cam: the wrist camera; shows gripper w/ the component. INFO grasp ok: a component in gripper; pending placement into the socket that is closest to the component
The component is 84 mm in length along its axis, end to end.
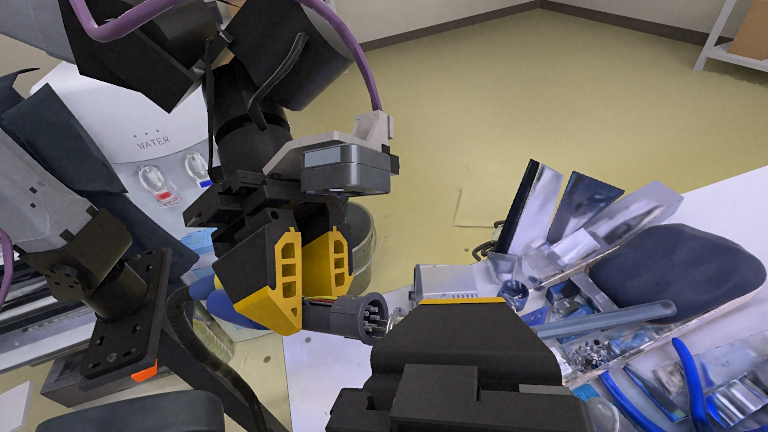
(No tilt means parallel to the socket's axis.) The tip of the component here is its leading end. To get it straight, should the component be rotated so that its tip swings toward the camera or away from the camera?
Away from the camera

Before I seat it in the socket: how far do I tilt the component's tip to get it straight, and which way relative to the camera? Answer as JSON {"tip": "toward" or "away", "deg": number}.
{"tip": "away", "deg": 6}

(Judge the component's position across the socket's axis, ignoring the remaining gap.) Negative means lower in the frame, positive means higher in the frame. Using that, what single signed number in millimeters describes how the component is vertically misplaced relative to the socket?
-6.6 mm
